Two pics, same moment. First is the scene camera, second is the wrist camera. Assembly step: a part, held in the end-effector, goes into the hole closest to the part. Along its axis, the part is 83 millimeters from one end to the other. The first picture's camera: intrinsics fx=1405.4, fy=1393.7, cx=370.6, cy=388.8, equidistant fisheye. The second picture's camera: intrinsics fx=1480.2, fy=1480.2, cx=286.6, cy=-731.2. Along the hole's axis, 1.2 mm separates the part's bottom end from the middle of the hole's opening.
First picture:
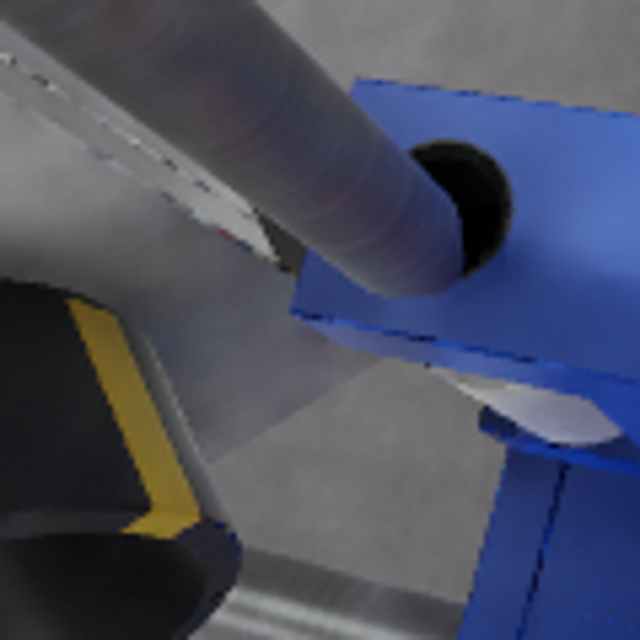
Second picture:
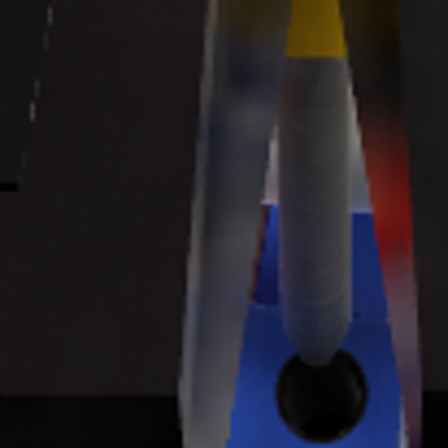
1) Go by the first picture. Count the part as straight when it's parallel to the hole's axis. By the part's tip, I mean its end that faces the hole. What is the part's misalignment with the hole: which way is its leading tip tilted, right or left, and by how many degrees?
Right, 3.0 degrees

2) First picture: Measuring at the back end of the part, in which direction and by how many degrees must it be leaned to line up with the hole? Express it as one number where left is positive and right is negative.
-3.0°

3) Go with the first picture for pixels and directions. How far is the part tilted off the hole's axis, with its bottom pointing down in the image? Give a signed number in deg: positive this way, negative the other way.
2.5

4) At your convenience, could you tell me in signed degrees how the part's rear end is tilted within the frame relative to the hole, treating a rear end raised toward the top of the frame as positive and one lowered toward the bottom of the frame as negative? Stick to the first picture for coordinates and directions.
+2.5°

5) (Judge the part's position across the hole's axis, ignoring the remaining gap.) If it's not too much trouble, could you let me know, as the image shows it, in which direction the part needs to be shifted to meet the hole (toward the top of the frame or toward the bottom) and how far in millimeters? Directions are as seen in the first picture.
Toward the top of the frame, 4 mm

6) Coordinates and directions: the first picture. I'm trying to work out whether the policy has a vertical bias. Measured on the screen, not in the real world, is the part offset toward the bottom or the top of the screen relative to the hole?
Bottom
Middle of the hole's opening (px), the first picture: (438, 211)
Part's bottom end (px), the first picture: (432, 264)
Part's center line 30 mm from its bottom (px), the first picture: (173, 40)
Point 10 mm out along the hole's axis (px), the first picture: (384, 155)
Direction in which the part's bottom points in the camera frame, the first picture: [0.38, 0.23, 0.89]
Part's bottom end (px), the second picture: (316, 346)
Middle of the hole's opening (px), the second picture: (321, 392)
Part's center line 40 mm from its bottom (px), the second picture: (312, 75)
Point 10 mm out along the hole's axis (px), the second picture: (314, 326)
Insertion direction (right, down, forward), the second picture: [0.07, 0.93, 0.37]
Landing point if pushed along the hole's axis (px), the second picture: (317, 353)
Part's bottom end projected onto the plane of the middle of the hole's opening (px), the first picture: (438, 270)

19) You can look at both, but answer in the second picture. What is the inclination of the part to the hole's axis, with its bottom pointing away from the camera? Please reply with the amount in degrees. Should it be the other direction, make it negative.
2.4

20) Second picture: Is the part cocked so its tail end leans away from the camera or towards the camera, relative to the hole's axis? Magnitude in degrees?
Towards, 2.4°
